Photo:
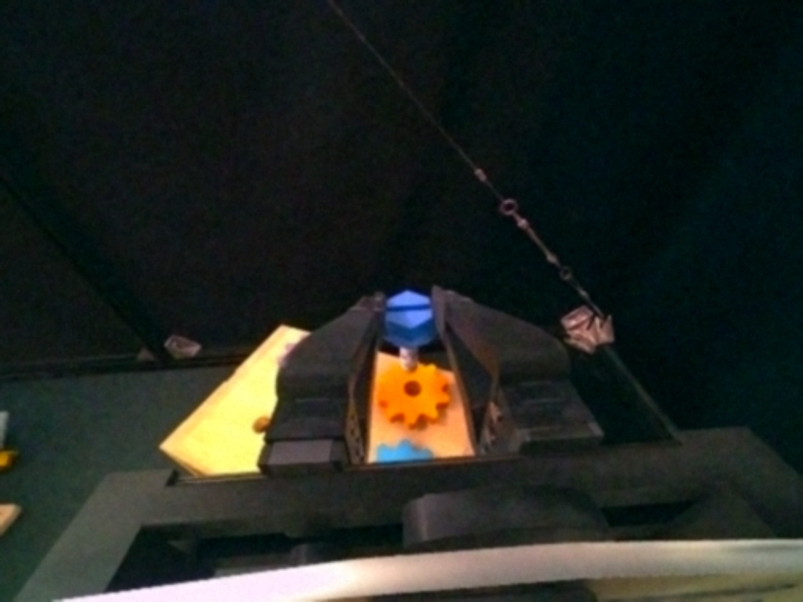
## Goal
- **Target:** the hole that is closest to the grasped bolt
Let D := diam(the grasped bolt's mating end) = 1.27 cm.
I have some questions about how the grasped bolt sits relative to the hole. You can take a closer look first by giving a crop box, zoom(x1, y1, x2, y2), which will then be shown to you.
zoom(330, 280, 490, 440)
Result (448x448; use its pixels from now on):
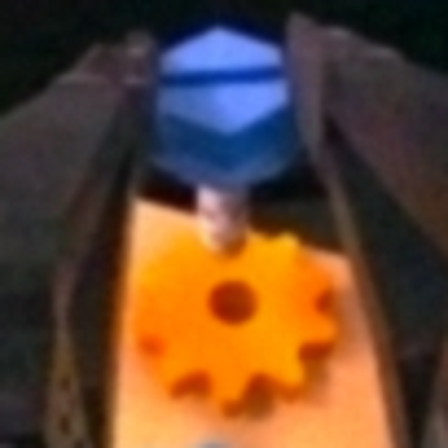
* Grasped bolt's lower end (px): (223, 241)
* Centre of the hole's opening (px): (233, 301)
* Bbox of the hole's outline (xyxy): [208, 279, 259, 324]
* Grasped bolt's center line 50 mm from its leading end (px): (223, 107)
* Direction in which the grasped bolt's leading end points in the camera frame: [0.02, 0.70, 0.72]
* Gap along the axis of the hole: 25.1 mm
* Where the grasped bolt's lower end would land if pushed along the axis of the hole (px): (226, 301)
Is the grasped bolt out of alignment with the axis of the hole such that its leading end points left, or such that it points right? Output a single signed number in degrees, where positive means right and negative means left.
-1
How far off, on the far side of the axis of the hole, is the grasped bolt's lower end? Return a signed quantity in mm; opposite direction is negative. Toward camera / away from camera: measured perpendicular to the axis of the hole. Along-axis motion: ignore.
0.0
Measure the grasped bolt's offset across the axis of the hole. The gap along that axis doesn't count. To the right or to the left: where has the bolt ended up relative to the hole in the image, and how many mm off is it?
To the left, 1.9 mm
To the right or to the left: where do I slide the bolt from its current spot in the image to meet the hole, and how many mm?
To the right, 1.9 mm
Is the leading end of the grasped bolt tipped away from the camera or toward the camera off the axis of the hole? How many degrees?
Away, 7°
